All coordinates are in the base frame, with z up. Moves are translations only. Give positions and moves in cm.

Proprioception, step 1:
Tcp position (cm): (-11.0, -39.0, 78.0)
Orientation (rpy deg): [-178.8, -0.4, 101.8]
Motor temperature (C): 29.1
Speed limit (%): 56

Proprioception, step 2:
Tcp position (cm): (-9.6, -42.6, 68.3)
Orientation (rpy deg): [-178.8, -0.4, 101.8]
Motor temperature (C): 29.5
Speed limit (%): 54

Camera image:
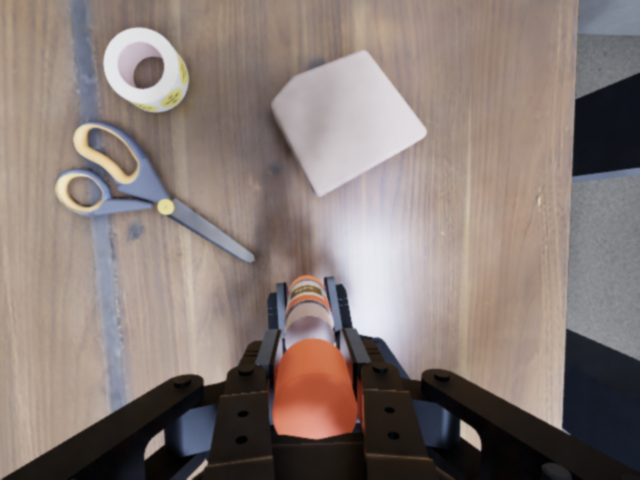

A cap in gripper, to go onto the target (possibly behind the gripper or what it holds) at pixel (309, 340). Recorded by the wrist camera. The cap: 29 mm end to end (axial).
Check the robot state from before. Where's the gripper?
(-9.6, -42.6, 68.3)
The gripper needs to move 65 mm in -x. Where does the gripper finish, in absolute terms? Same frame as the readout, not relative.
(-16.1, -42.6, 68.3)
